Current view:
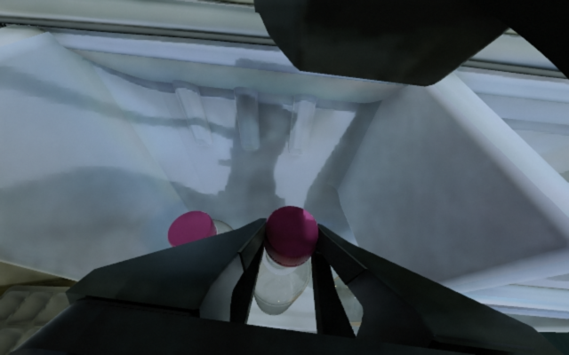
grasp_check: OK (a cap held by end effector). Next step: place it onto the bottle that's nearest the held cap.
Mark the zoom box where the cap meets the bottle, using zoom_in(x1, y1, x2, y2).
zoom_in(240, 200, 340, 300)
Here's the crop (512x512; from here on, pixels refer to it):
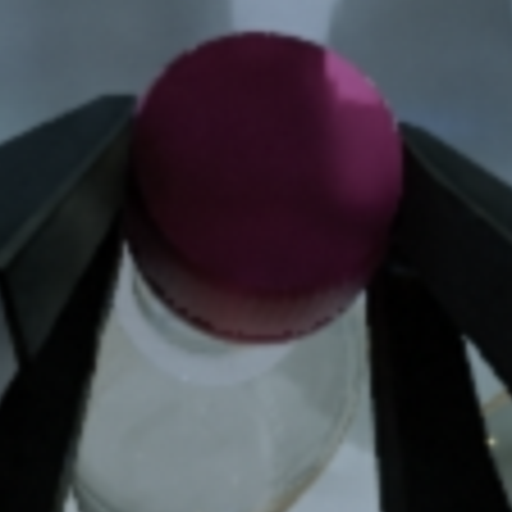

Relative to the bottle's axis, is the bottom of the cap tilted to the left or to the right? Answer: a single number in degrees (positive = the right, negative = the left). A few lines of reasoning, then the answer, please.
Bottom at [252, 205]
10 mm back along its center line: [262, 170]
If it were straight, that would be at [261, 169]
The difference has a component of 1.5 px to the right
At about 9.1 px/mm, that's 1.5 / 9.1 = 0.2 mm
Its rear end leans asin(0.2 / 10) = 1° that way, so its bottom points to the left
Final answer: -1

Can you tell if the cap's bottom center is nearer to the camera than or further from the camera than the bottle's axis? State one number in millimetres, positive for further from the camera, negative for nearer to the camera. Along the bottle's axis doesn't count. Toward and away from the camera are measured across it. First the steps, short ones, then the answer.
Bottom at [252, 205], bottle at [217, 246]
Gap along the axis ≈ 28.1 mm
Pushed straight on, it lands at [233, 283]
Its miss has a component of 32.3 px nearer to the camera
Scale that way ≈ 7.03 px/mm
Offset = 32.3 / 7.03 = 4.6 mm
Final answer: -4.6

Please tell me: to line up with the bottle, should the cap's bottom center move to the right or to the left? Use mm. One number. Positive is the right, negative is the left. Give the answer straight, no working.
-3.3

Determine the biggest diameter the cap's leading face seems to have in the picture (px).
266 px

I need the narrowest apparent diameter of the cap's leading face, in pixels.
252 px

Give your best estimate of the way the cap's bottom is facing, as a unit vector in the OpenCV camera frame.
[-0.09, 0.67, 0.74]
